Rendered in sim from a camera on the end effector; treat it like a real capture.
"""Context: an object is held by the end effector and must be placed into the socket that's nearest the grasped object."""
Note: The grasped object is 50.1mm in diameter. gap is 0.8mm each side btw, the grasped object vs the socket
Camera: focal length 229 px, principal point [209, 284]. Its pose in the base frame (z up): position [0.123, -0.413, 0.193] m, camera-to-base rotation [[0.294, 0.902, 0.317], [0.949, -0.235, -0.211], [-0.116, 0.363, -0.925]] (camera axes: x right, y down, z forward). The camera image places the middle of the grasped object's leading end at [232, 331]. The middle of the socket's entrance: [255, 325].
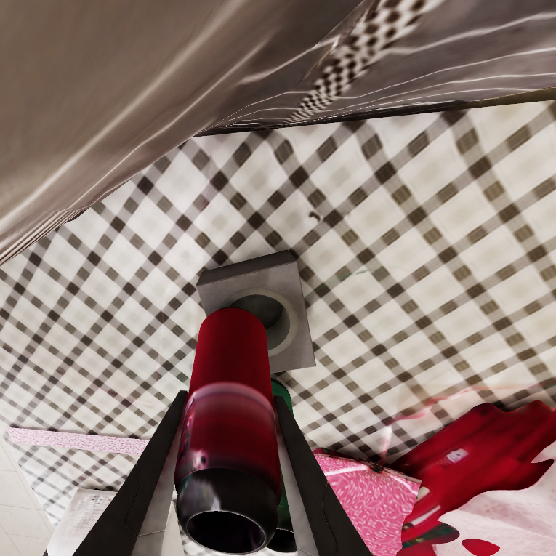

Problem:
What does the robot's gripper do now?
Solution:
Move the object 18 mm to the right and 3 mm nearer to the camera. Then push it straight in.
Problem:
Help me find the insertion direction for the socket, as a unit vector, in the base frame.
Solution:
[0.00, 0.00, -1.00]
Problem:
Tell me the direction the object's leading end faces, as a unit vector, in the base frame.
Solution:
[-0.01, 0.00, -1.00]
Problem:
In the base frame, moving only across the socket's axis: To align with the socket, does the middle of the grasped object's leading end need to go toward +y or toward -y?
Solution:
+y
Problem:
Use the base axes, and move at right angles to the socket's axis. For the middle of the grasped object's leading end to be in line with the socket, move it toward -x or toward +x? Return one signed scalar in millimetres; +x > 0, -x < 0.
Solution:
+1
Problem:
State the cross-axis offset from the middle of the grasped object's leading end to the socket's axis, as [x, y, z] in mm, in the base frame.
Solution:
[0.7, 18.5, 0.0]
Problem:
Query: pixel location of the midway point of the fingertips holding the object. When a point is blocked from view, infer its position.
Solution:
[232, 394]
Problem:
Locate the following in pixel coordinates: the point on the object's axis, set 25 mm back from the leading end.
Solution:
[231, 352]
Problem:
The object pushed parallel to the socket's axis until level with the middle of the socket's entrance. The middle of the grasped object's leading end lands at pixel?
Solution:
[232, 328]
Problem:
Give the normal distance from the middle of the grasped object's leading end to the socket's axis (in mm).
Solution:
19
